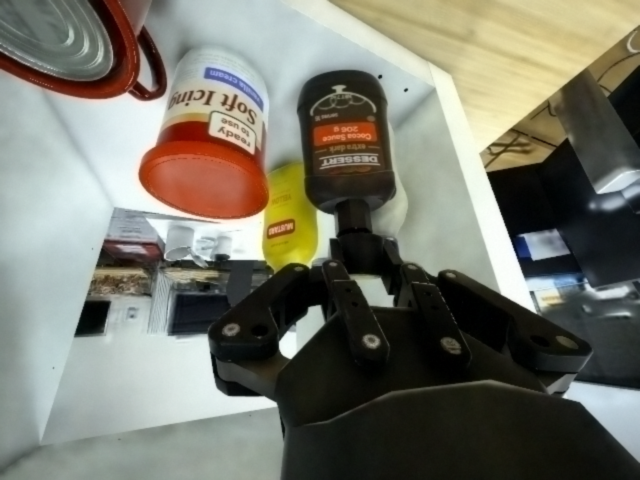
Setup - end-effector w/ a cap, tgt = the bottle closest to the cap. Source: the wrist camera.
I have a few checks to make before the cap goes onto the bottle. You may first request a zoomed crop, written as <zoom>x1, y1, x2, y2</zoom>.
<zoom>310, 200, 410, 300</zoom>
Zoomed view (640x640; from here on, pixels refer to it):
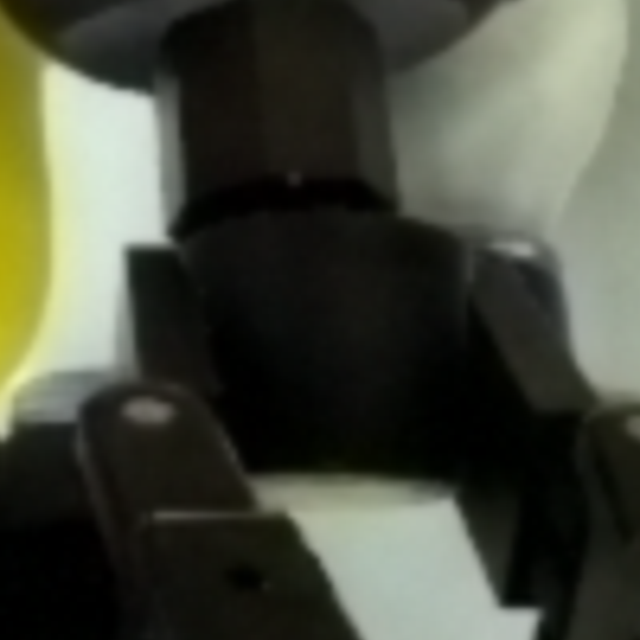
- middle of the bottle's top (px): x=281, y=222
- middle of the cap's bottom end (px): x=321, y=255
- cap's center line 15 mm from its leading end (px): x=322, y=389
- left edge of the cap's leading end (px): x=176, y=257
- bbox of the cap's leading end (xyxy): [176, 208, 471, 294]
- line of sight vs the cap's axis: 73.0°
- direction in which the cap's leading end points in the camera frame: [0.04, -0.96, 0.29]
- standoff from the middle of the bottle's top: 4.7 mm
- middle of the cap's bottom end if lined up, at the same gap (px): x=285, y=261
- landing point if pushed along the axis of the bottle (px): x=317, y=215
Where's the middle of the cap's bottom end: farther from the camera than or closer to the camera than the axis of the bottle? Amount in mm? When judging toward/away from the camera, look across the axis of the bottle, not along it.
0.8 mm closer
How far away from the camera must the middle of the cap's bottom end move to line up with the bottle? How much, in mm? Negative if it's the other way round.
0.8
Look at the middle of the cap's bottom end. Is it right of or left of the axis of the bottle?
right
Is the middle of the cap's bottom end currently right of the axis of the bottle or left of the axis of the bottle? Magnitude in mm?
4.0 mm right
